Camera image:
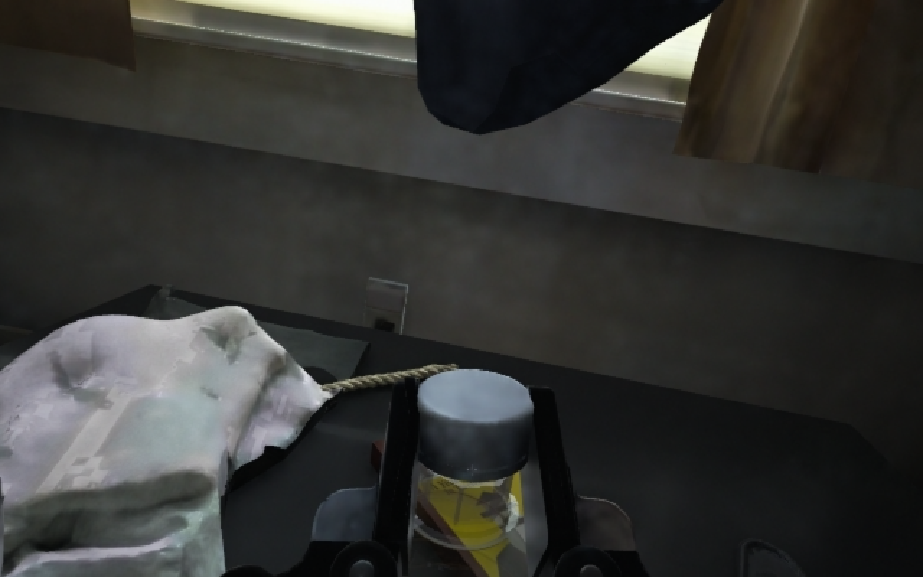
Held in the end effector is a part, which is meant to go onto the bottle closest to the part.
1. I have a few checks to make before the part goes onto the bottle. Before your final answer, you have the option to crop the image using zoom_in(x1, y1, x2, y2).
zoom_in(400, 360, 570, 530)
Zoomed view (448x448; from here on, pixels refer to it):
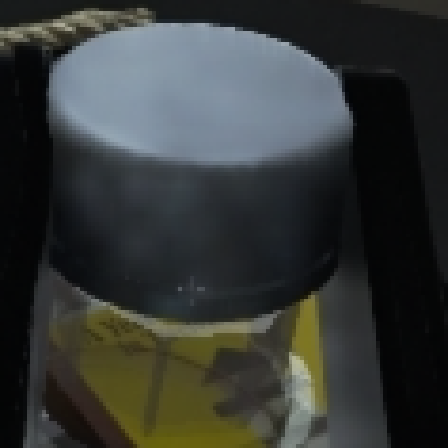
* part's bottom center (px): (188,225)
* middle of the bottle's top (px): (180,254)
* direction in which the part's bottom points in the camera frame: [-0.06, 0.96, 0.28]
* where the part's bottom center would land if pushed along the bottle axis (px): (184,244)
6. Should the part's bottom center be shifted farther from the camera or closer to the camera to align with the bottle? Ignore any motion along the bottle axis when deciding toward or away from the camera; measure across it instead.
closer
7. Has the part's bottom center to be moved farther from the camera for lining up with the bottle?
no
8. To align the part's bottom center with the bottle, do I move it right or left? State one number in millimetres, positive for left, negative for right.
0
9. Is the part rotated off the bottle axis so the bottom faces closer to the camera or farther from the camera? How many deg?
closer, 1°
